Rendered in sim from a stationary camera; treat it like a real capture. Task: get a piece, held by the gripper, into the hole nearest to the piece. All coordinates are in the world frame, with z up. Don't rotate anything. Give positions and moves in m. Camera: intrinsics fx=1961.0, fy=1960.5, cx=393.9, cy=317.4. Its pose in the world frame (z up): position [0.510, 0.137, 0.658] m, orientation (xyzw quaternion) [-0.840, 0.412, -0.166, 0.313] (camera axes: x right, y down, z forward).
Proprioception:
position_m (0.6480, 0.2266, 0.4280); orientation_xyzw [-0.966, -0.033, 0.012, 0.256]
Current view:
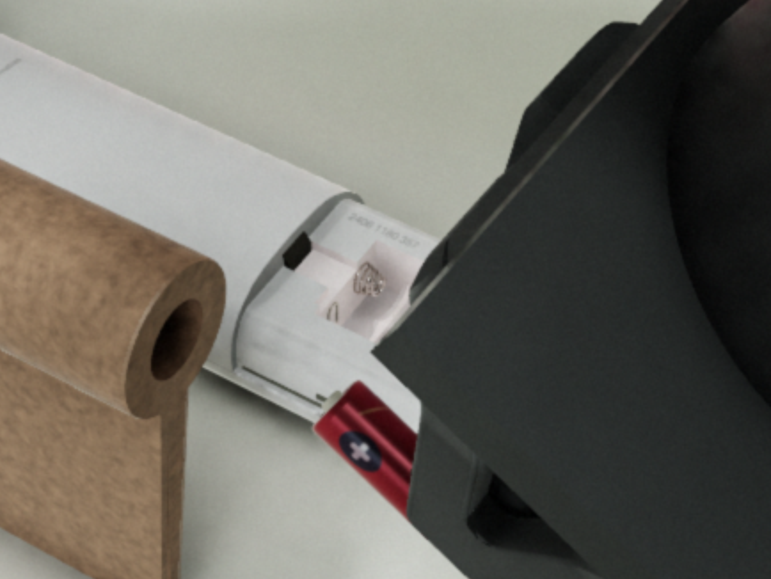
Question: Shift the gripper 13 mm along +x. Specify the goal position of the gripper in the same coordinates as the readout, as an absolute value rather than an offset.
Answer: (0.6610, 0.2266, 0.4280)

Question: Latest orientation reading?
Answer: [-0.966, -0.033, 0.012, 0.256]

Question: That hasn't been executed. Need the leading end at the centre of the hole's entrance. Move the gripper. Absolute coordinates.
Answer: (0.6476, 0.2561, 0.4200)
